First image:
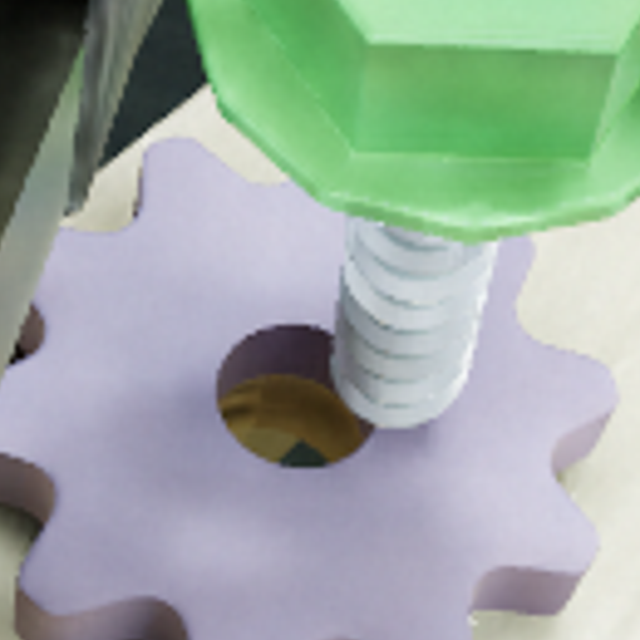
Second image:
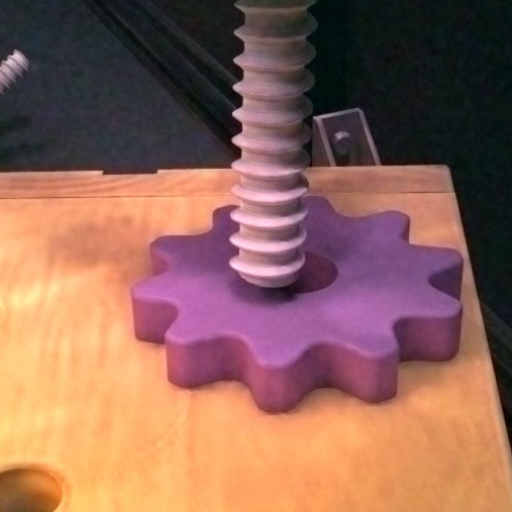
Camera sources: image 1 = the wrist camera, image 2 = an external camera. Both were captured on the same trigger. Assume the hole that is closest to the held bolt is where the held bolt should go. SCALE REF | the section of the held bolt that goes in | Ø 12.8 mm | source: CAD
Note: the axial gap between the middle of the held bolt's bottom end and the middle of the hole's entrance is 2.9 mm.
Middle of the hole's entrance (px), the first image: [299, 393]
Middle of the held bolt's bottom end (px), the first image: [398, 370]
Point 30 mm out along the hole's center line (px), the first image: [362, 179]
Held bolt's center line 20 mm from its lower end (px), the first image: [421, 242]
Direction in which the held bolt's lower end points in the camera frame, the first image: [-0.13, 0.53, 0.84]
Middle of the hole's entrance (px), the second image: [296, 271]
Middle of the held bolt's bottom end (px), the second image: [263, 274]
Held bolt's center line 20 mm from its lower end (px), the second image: [268, 152]
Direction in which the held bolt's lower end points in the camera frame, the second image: [0.02, 0.88, 0.48]
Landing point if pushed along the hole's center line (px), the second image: [264, 290]
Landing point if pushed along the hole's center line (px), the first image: [391, 388]
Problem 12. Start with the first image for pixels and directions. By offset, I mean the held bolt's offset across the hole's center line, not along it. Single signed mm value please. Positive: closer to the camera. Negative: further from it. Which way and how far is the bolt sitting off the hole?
-3.2
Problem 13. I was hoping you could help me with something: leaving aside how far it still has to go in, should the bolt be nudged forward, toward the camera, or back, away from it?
forward
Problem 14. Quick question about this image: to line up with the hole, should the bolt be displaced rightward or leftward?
It should be displaced leftward.
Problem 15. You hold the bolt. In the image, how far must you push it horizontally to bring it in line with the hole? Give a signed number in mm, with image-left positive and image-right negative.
+7.0 mm
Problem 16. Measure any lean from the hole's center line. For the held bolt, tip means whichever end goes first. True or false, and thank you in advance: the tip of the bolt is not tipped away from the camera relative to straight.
False
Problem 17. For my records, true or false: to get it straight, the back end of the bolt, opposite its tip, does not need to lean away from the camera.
False
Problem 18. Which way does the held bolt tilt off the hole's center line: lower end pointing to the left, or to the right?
Right
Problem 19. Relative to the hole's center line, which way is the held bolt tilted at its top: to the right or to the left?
Left
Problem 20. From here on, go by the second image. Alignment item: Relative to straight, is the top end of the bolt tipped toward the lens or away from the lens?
The top end is tipped 6° away from the lens.
